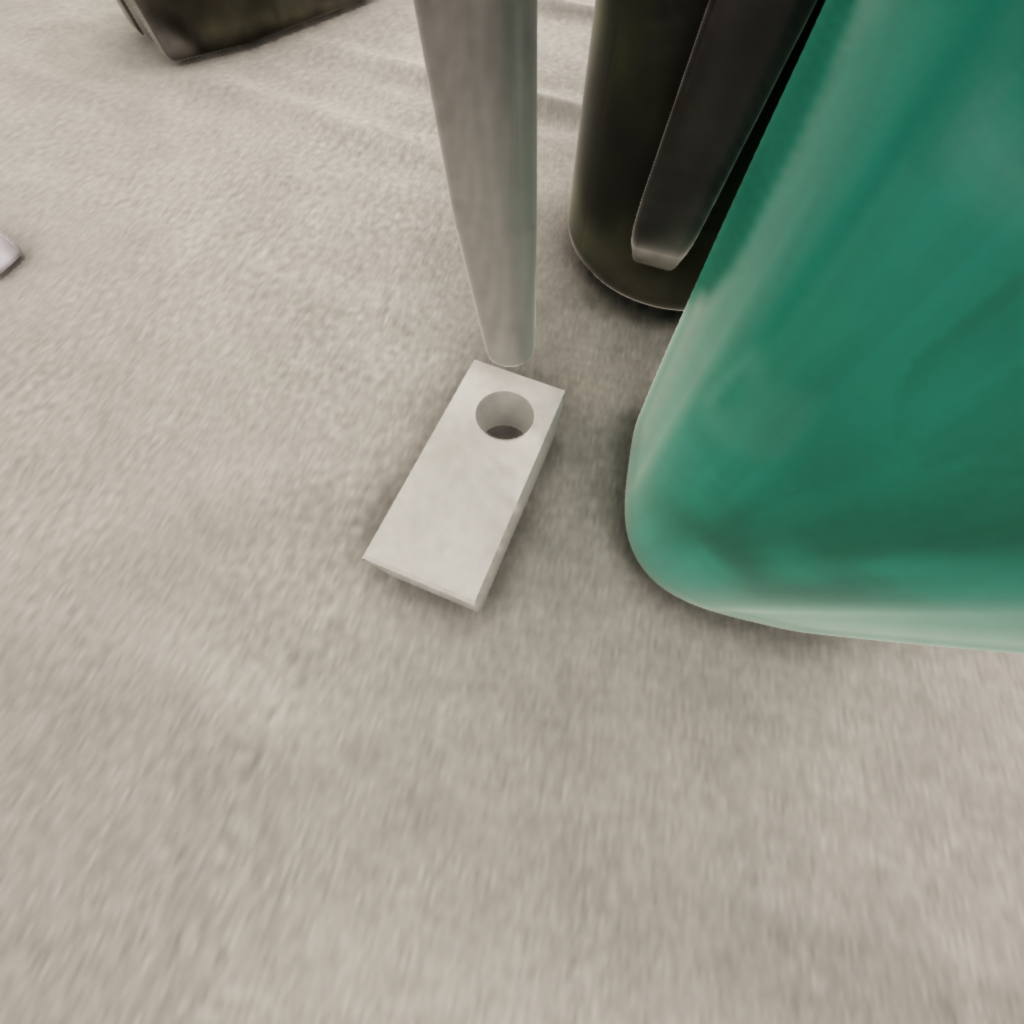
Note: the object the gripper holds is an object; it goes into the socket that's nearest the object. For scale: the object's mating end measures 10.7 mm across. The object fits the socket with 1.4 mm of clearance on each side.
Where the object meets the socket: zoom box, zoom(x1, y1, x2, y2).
zoom(280, 120, 690, 530)
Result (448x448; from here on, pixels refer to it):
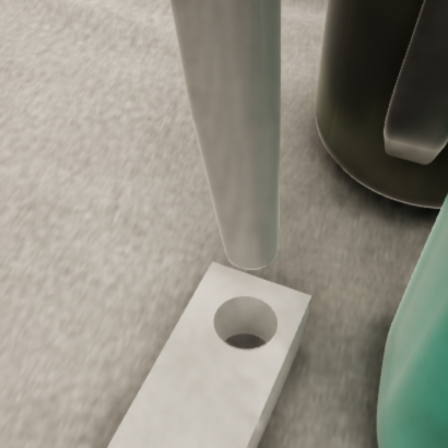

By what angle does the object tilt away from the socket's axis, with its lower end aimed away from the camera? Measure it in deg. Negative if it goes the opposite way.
-10

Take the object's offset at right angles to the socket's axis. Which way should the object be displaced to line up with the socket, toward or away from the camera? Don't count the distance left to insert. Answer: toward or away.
toward

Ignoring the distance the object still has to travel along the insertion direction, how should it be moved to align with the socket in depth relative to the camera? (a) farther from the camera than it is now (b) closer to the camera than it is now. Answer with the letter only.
b
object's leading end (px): (252, 257)
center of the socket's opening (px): (245, 322)
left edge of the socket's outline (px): (213, 320)
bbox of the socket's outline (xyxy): [213, 296, 277, 349]
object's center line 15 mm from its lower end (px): (244, 165)
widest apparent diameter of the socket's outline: 64 px
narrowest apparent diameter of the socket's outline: 53 px
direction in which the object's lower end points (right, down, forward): [0.08, 0.51, 0.86]
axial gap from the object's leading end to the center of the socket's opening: 14.6 mm
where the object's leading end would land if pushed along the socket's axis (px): (250, 309)
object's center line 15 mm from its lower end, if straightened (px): (255, 176)
